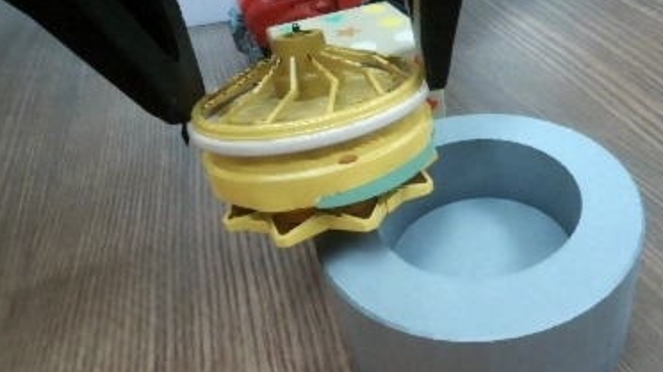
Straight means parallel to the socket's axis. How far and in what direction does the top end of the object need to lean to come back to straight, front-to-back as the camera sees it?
10.6° toward the camera
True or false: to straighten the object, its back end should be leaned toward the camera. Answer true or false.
true
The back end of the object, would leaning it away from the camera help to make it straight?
No
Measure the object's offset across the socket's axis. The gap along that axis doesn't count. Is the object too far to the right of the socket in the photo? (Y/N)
N
